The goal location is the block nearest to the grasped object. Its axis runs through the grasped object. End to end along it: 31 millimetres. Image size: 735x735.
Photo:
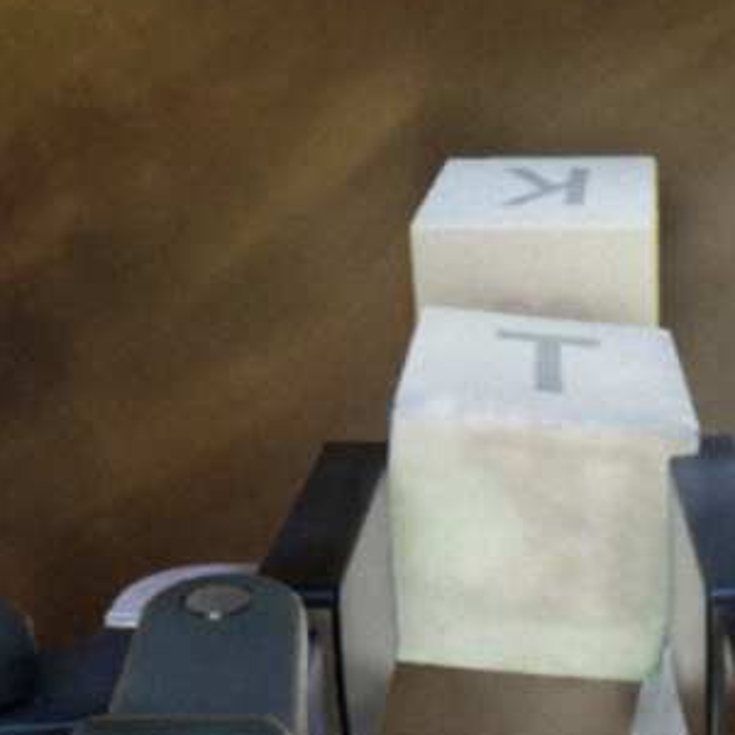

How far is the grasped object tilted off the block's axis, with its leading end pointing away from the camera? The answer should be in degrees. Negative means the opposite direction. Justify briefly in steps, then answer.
If it were straight, the grasped object would be seen about 28° from end-on
It's seen about 23° from end-on
Its rear end leans 28 - 23 = 5° closer to the camera, so its leading end points farther from the camera
=> +5
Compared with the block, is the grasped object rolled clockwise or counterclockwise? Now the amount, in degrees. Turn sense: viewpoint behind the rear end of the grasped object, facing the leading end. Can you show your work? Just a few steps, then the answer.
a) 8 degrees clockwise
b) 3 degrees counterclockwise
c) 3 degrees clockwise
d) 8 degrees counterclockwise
Across its leading end, its midline runs from (409, 417) to (656, 441)
Matched to the block, that would run from (409, 433) to (657, 425)
So it's rolled about 8° clockwise
=> a
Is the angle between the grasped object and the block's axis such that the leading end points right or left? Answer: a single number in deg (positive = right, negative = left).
-4
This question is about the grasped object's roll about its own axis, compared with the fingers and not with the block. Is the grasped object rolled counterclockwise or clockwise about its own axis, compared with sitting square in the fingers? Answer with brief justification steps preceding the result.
Across its leading end, its midline runs from (409, 417) to (656, 441)
Square in the fingers, that would run from (409, 433) to (657, 426)
So it's rolled about 8° clockwise
=> clockwise
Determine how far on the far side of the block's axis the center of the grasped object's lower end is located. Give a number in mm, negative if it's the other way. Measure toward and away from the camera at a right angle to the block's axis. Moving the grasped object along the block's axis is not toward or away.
+10.7
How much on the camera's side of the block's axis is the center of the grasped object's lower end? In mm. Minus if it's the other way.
-10.7
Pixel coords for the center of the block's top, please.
(535, 337)
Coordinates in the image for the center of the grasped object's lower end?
(533, 430)
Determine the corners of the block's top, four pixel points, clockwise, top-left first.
(406, 221), (658, 220), (659, 444), (423, 442)
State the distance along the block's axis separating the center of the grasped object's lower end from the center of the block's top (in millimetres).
3.8 mm
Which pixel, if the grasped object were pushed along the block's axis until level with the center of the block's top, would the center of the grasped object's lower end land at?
(535, 416)
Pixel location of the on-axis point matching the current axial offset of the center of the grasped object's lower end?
(533, 349)
